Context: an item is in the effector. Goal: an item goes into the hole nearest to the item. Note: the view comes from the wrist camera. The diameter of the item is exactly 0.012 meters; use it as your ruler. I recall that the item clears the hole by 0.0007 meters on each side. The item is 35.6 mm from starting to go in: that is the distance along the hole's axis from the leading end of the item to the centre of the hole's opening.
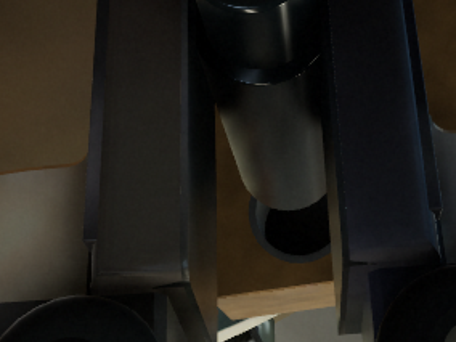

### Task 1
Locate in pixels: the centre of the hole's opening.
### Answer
[299, 209]
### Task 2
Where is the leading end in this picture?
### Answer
[288, 161]
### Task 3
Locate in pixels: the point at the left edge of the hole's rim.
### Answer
[255, 210]
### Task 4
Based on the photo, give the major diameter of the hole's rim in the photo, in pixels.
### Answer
90
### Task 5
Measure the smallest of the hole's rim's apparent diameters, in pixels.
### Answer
87
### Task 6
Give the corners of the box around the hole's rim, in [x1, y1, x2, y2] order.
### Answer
[255, 166, 343, 255]
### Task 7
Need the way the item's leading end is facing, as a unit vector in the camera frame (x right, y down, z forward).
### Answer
[0.04, 0.48, 0.88]
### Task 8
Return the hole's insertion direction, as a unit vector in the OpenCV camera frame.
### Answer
[0.06, 0.46, 0.89]
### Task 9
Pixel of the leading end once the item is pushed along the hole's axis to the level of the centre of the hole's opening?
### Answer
[306, 222]
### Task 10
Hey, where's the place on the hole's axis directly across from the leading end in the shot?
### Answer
[279, 146]
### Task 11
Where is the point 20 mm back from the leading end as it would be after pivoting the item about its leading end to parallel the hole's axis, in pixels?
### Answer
[273, 111]
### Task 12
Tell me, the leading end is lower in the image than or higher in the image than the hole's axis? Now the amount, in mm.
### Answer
2 mm lower
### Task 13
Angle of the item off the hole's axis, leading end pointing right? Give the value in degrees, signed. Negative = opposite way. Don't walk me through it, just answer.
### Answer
-1
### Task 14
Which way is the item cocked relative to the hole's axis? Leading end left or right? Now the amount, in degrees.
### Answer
1° left
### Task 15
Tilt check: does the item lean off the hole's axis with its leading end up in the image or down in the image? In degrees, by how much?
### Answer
1° down
